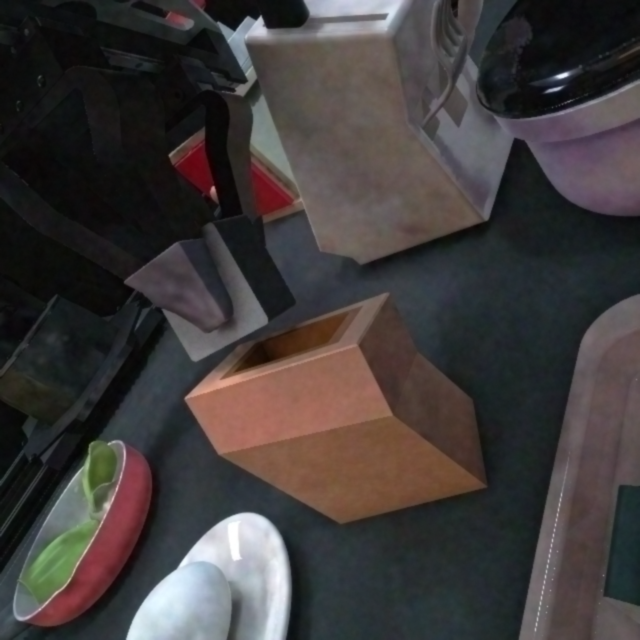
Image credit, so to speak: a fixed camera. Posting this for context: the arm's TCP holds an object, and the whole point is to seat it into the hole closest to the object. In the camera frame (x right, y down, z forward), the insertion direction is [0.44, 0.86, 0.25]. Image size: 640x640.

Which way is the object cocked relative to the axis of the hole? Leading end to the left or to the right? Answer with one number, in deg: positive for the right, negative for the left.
1
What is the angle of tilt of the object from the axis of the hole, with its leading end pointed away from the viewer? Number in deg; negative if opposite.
-9
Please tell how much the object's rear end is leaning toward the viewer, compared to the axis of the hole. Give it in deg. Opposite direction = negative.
-9
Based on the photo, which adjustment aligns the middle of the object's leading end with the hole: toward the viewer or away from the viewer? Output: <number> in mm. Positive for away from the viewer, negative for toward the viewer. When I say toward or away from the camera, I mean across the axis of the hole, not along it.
-13.8
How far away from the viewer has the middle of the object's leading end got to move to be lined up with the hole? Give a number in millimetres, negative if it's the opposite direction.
-13.8
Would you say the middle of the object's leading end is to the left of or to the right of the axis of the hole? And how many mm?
12.0 mm left
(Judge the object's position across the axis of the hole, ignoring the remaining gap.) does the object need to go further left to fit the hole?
no
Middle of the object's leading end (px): (245, 333)
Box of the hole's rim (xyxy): [231, 312, 350, 374]
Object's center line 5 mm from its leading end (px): (238, 321)
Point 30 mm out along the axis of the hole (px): (248, 262)
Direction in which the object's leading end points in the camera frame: [0.49, 0.87, 0.09]
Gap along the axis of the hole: 7.3 mm
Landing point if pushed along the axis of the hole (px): (255, 351)
